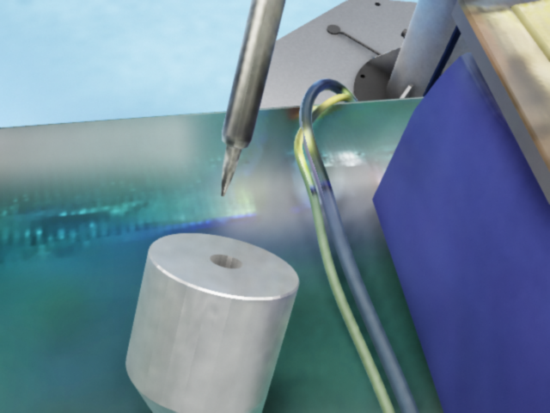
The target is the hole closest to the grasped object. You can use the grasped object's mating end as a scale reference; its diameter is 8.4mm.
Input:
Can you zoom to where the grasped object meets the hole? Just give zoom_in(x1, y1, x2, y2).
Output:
zoom_in(40, 30, 330, 320)
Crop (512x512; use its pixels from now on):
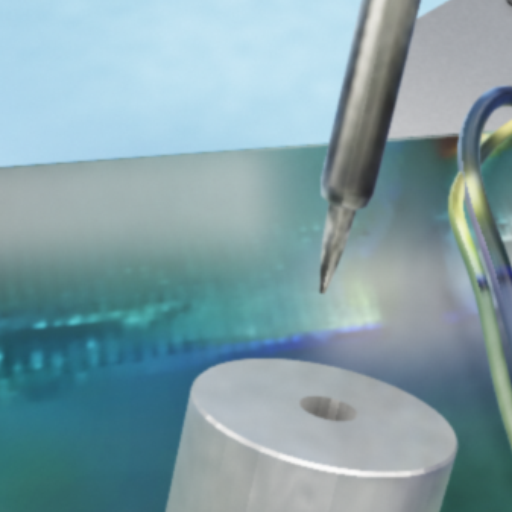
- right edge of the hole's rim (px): [357, 415]
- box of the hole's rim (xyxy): [299, 396, 357, 421]
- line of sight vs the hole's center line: 69 degrees
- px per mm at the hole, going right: 5.9
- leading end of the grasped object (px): [322, 293]
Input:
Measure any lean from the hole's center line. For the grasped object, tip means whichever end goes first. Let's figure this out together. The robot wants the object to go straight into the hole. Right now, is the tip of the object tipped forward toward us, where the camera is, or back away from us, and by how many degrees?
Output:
Forward toward us, 2 degrees.
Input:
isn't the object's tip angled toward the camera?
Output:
yes
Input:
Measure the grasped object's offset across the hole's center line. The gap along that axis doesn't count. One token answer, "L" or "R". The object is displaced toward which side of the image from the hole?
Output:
L
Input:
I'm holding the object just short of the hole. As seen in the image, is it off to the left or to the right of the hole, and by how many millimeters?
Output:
To the left, 5.5 mm
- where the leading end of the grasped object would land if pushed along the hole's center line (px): [294, 410]
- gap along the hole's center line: 20.3 mm
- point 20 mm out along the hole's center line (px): [356, 297]
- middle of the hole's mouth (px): [328, 408]
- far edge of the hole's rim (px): [330, 398]
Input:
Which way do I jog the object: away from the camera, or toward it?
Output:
away
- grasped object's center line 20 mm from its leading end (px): [351, 169]
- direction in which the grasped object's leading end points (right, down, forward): [-0.25, 0.95, 0.20]
